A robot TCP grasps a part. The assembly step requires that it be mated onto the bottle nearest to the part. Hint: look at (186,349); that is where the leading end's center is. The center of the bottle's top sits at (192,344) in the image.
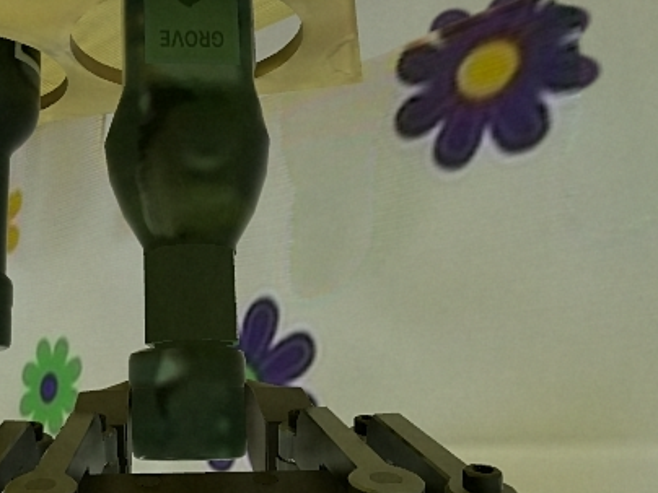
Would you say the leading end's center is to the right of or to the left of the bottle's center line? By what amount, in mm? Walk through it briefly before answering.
Leading end at (186,349), bottle at (192,344)
Gap along the axis ≈ 1.2 mm
Pushed straight on, it lands at (186,345)
Its miss has a component of 6.7 px to the left
Scale that way ≈ 3.67 px/mm
Offset = 6.7 / 3.67 = 1.8 mm
=> 1.8 mm left
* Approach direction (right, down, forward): [-0.01, -0.97, 0.24]
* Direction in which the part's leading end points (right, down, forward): [-0.02, -0.97, 0.23]
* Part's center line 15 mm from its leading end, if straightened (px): (187,405)
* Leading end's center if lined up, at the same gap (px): (192,348)
